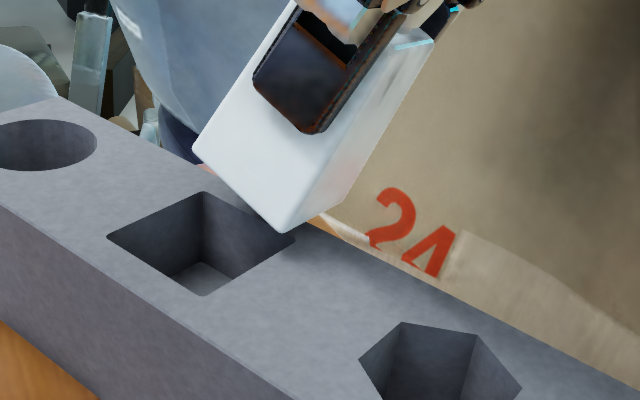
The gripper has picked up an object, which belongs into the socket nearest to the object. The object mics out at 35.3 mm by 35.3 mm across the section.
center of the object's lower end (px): (269, 177)
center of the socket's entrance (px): (202, 238)
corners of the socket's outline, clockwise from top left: (103, 236), (203, 190), (298, 240), (202, 298)
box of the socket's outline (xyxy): [103, 190, 298, 298]
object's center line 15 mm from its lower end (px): (294, 137)
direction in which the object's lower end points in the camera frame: [-0.49, 0.71, 0.50]
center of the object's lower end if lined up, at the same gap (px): (204, 200)
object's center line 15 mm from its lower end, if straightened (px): (273, 129)

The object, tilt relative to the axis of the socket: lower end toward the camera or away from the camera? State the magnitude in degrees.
away, 6°

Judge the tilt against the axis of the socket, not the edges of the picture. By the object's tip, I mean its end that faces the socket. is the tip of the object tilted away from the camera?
yes

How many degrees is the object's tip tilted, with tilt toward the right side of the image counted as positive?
-23°

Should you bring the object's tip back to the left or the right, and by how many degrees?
The right, 23°

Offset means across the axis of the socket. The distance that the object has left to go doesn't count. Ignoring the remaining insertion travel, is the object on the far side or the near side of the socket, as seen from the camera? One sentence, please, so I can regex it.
It is on the far side.

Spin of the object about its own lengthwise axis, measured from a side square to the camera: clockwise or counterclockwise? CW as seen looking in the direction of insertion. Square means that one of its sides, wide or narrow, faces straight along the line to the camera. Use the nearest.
clockwise

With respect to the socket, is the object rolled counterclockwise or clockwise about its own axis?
counterclockwise

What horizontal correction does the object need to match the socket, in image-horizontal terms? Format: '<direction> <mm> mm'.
left 17.3 mm

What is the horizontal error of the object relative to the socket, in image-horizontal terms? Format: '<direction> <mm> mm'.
right 17.3 mm
